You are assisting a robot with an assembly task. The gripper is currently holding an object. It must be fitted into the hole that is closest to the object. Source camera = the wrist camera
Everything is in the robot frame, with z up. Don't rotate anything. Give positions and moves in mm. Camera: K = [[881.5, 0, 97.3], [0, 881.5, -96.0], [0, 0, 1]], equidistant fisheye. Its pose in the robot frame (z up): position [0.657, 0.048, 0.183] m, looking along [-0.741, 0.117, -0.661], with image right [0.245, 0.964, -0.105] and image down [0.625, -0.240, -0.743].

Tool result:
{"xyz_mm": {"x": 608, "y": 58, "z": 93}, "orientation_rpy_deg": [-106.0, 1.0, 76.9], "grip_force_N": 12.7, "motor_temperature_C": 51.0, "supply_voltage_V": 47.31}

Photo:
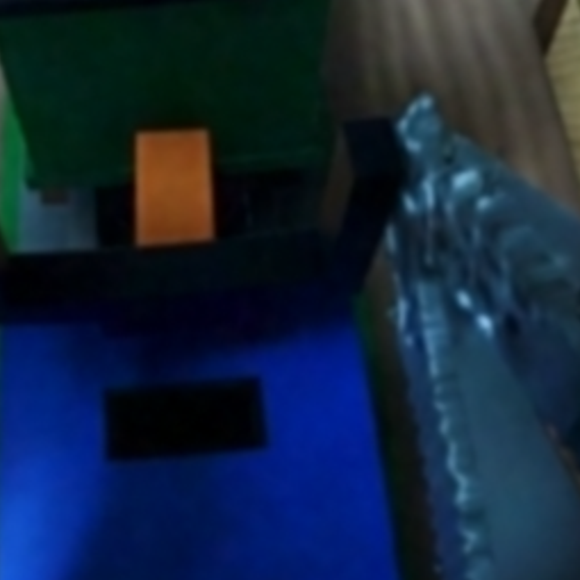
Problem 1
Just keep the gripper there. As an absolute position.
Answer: {"x": 608, "y": 58, "z": 93}
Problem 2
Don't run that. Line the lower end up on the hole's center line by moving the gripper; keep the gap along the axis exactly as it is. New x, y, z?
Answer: {"x": 623, "y": 56, "z": 93}
